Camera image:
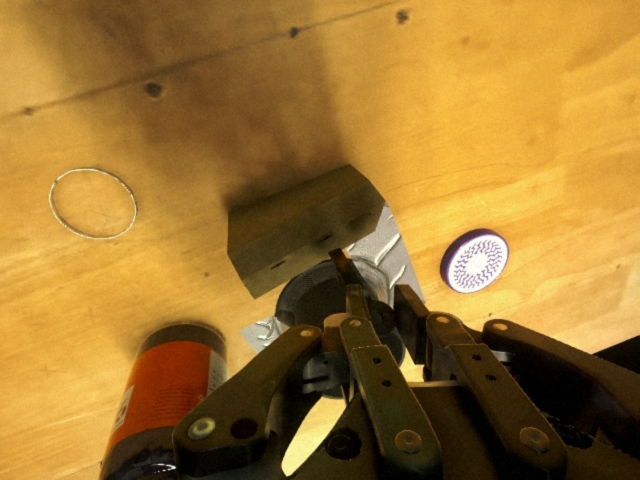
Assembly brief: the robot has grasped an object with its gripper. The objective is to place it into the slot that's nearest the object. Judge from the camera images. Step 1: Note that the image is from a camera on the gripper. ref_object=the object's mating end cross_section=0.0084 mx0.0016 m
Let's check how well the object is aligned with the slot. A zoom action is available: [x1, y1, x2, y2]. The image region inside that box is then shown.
[280, 220, 380, 320]
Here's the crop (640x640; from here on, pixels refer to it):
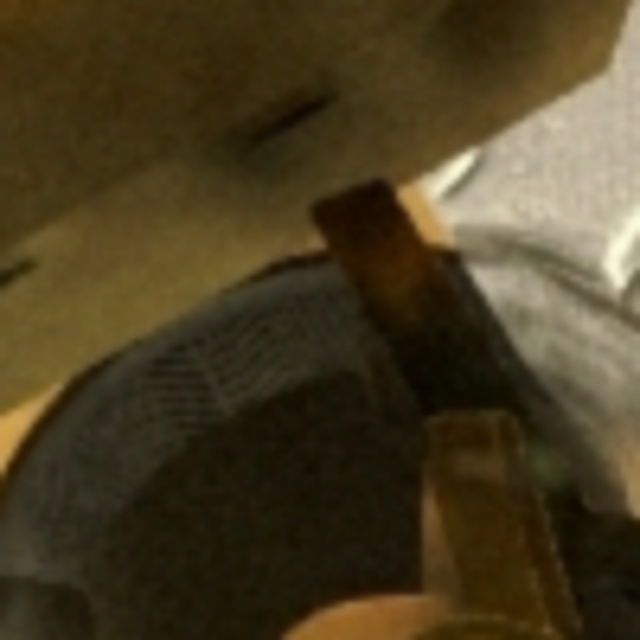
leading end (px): (345,190)
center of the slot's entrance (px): (292,119)
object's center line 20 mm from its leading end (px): (450,359)
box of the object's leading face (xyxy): [305, 173, 383, 209]
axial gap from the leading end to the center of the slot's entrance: 9.6 mm
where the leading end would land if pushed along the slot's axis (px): (290,110)
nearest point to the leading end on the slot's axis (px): (346,198)

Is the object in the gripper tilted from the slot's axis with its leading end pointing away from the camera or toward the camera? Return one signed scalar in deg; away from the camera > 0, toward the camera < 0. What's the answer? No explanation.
+12

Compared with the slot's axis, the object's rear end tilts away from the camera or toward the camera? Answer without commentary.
toward

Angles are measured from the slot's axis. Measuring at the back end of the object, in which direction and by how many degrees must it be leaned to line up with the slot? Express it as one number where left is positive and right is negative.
-2°

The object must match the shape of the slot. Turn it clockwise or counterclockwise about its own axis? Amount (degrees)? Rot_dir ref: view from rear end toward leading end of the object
Can't tell exactly from this view: probably between 17 degrees clockwise and 16 degrees counterclockwise. A closer look or another angle would help.
